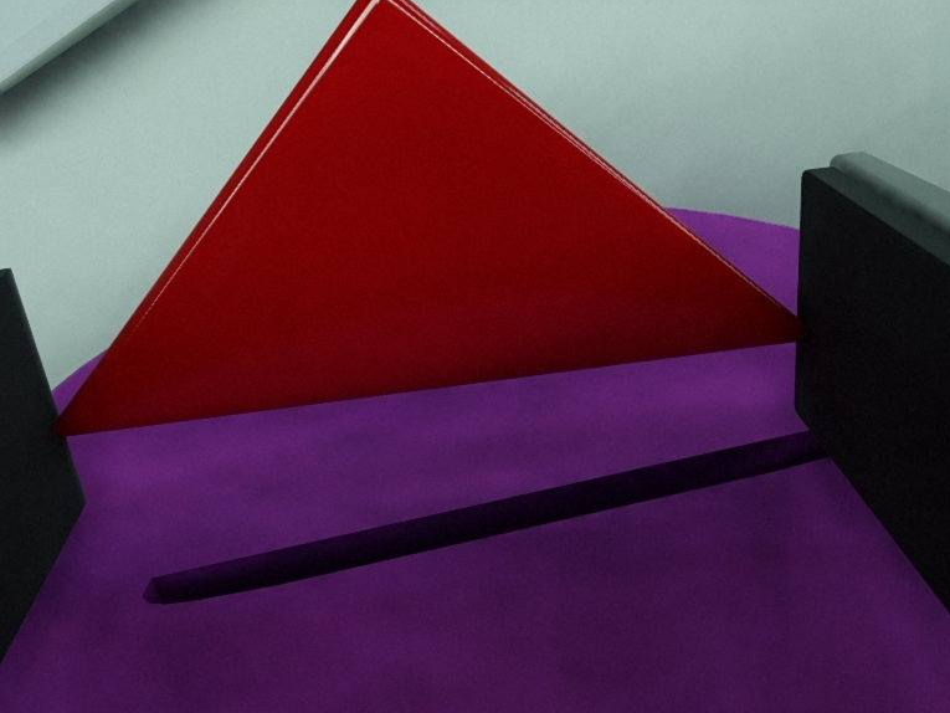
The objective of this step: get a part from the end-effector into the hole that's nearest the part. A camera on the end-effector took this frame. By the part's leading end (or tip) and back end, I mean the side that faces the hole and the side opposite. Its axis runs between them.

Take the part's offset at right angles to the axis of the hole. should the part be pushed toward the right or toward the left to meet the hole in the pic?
toward the right
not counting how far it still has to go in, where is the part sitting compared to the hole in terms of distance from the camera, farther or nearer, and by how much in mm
farther, 6.3 mm
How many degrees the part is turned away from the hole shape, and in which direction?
7° clockwise
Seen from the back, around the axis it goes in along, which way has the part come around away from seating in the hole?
Clockwise
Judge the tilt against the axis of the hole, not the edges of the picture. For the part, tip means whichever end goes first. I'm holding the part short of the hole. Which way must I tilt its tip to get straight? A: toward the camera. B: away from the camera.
B
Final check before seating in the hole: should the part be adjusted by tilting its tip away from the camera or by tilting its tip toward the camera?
It should be adjusted by tilting its tip 9° away from the camera.
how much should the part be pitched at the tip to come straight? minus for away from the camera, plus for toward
-9°
